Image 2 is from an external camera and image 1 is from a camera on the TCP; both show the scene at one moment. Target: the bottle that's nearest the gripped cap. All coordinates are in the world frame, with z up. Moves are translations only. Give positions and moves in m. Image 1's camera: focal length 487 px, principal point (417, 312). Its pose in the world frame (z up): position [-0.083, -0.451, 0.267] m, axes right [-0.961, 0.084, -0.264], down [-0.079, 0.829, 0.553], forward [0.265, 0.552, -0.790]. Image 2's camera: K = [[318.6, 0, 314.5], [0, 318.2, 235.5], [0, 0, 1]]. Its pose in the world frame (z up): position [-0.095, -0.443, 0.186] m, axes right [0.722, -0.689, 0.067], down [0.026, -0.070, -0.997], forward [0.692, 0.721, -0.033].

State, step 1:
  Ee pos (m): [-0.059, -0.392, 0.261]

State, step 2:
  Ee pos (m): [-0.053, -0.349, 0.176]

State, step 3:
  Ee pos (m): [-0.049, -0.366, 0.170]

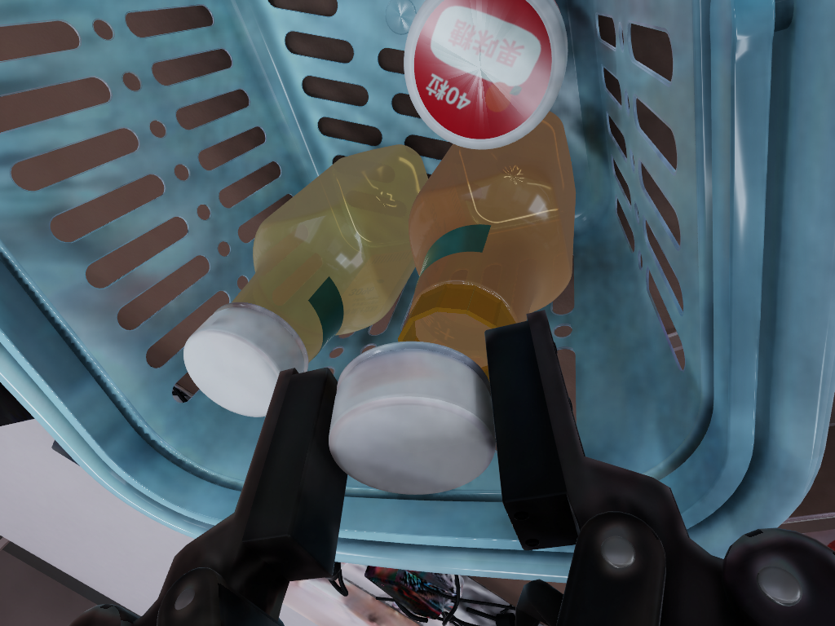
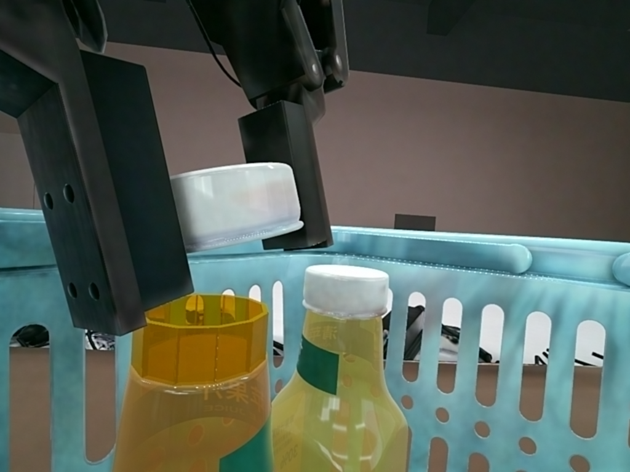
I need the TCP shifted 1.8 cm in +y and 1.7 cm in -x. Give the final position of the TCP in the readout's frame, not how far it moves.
[-0.066, -0.348, 0.170]

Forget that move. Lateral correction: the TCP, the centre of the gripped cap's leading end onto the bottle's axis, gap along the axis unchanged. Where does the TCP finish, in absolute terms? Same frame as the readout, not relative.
[-0.055, -0.365, 0.170]

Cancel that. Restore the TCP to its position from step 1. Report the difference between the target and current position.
[-0.010, -0.026, 0.091]
